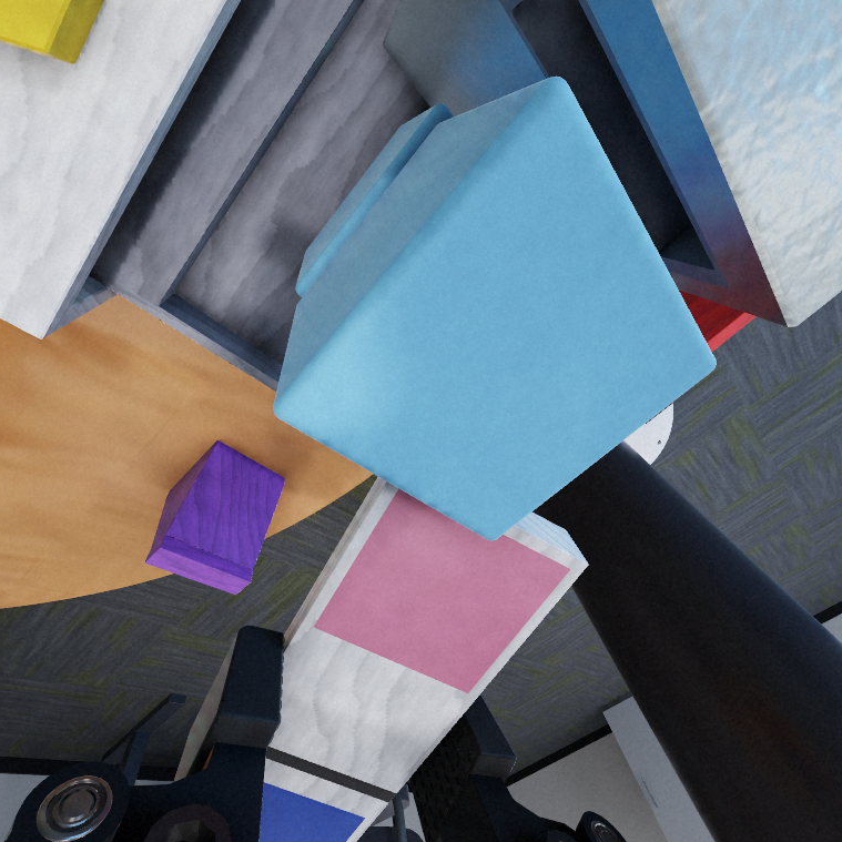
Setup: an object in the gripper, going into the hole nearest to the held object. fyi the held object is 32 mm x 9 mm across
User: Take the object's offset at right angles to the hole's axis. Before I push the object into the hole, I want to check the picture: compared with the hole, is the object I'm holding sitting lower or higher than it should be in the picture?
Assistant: lower
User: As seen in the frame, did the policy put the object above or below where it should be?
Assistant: Below
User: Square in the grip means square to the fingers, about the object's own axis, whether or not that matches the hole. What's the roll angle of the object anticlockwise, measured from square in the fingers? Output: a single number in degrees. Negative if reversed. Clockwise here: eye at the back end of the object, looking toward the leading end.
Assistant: 11
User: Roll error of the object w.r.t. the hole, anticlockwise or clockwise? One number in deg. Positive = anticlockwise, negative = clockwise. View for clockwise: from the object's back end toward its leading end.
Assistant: 18
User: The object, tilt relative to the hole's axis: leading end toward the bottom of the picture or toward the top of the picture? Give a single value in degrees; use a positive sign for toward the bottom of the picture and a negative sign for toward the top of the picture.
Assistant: -13
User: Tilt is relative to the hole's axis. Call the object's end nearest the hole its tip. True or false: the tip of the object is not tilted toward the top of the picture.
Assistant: False
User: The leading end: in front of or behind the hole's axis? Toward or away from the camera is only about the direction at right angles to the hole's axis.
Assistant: behind
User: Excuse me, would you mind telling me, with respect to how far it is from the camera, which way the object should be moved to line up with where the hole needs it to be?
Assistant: Nearer the camera
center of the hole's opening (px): [623, 153]
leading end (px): [491, 500]
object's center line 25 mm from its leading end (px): [409, 617]
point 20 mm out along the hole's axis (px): [485, 303]
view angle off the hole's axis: 66°
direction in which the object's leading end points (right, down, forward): [0.50, -0.83, -0.26]
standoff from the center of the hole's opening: 39.2 mm
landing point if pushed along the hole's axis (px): [732, 294]
